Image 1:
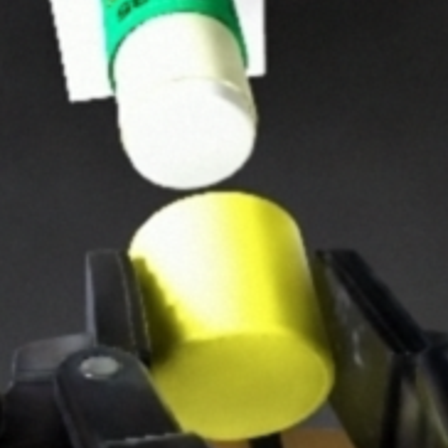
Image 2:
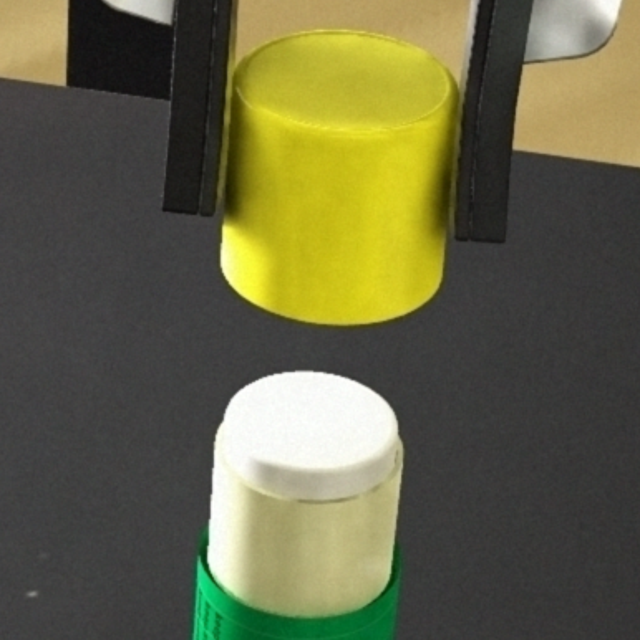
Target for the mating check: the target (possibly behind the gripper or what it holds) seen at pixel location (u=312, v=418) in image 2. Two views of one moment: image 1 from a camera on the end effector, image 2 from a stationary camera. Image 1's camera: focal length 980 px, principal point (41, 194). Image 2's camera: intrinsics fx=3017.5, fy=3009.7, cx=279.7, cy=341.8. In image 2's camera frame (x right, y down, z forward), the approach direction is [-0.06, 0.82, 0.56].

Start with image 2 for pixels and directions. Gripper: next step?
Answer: Move the held cap 1.5 mm away from the camera. Then slide it straight on.
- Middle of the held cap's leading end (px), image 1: (214, 253)
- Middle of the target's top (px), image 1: (191, 145)
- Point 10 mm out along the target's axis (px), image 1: (198, 181)
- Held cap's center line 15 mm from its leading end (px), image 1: (226, 319)
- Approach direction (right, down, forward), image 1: [-0.01, -0.70, 0.71]
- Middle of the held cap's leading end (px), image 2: (331, 266)
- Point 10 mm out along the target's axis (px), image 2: (317, 361)
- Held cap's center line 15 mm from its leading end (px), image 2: (339, 171)
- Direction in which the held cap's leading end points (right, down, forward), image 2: [-0.06, 0.84, 0.54]
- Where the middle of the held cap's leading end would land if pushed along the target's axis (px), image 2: (317, 425)
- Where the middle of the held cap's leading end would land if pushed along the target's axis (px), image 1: (195, 151)
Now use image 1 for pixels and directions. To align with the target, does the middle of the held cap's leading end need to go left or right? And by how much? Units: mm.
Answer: 0.5 mm left
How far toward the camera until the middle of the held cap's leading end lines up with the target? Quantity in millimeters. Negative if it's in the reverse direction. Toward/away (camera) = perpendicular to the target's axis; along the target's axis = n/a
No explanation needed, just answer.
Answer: +1.6
